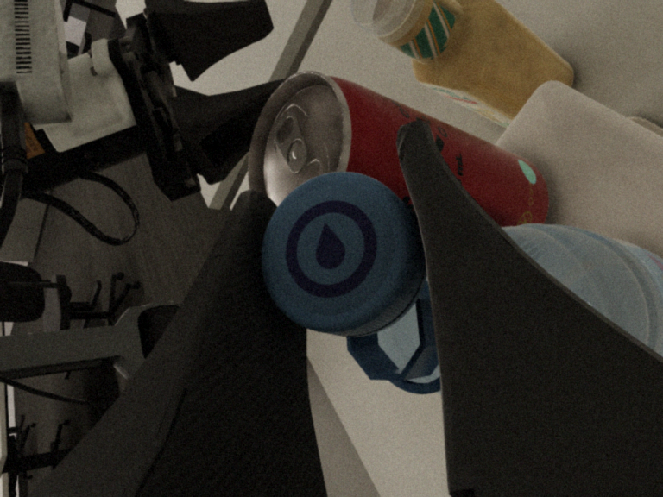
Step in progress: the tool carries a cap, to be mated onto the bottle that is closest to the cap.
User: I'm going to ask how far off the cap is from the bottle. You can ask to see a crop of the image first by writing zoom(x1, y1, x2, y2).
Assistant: zoom(200, 20, 570, 390)
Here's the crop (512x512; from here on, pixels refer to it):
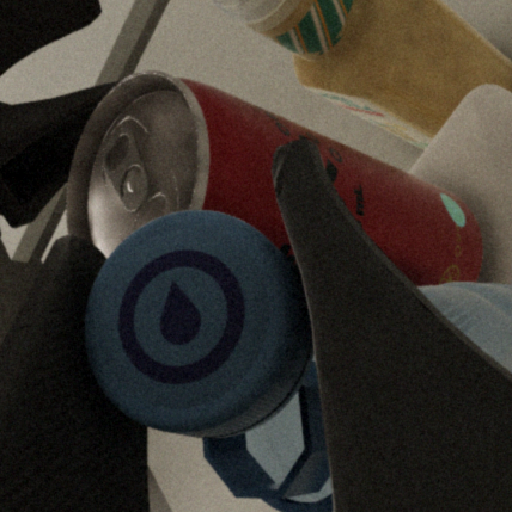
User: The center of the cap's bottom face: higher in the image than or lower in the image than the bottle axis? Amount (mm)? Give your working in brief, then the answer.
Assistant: Leading end at x=213, y=333, bottle at x=250, y=424
Gap along the axis ≈ 12.0 mm
Pushed straight on, it lands at x=265, y=337
Its miss has a component of 87.6 px toward the top of the picture
Scale that way ≈ 6.09 px/mm
Offset = 87.6 / 6.09 = 14.4 mm
So: higher, 14.4 mm
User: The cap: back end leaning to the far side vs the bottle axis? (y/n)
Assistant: no
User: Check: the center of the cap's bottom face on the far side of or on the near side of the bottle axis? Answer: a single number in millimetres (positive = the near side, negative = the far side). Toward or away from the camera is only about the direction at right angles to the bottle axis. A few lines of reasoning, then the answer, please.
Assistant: Leading end at x=213, y=333, bottle at x=250, y=424
Gap along the axis ≈ 12.0 mm
Pushed straight on, it lands at x=265, y=337
Its miss has a component of 15.7 px to the near side
Scale that way ≈ 4.6 px/mm
Offset = 15.7 / 4.6 = 3.4 mm
So: +3.4
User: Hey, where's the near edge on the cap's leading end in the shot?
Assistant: x=317, y=335
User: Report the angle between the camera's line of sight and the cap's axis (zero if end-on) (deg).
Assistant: 23°
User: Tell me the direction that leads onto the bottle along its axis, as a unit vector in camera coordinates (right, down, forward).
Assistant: [0.74, 0.07, 0.66]
